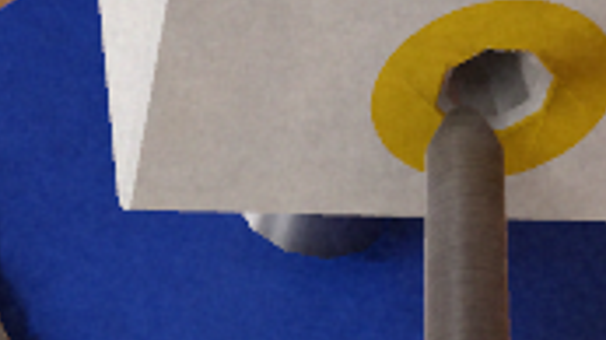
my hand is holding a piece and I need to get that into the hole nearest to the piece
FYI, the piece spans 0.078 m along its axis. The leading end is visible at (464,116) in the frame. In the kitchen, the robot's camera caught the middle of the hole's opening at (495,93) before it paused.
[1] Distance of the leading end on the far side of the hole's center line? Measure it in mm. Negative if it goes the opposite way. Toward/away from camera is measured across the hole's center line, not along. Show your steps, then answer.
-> Leading end at (464,116), hole at (495,93)
Gap along the axis ≈ 1.1 mm
Pushed straight in, it lands at (462,109)
Its miss has a component of 6.2 px farther from the camera
Scale that way ≈ 6.7 px/mm
Offset = 6.2 / 6.7 = 0.9 mm
=> 0.9

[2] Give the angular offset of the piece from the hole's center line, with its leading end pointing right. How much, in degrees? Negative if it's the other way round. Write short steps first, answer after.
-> Leading end at (464,116)
20 mm back along its center line: (466,275)
If it were straight, that would be at (503,263)
The difference has a component of 39.4 px left
At about 10.39 px/mm, that's 39.4 / 10.39 = 3.8 mm
Its tail end leans asin(3.8 / 20) = 11° that way, so its leading end points right
=> 11

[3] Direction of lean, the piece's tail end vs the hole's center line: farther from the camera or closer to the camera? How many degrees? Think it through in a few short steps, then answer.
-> If it were straight, the piece would be seen about 47° from end-on
It's seen about 50° from end-on
Its tail end leans 50 - 47 = 3° farther from the camera, so its leading end points closer to the camera
=> Farther, 3°

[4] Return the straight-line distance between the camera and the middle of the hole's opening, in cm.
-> 19.6 cm

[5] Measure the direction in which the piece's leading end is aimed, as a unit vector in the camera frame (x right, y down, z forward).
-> [-0.02, -0.80, 0.60]

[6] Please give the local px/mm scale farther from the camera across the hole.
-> 6.7

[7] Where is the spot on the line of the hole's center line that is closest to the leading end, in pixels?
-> (497,101)
